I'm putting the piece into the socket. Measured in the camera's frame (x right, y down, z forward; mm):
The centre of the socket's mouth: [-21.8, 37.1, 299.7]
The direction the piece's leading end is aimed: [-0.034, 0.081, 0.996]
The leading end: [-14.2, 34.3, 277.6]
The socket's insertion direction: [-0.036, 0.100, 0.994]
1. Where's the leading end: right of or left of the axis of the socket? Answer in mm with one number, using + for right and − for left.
7
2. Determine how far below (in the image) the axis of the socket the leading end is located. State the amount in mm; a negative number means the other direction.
-1
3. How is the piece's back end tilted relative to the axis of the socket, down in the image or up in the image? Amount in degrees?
Down, 1°
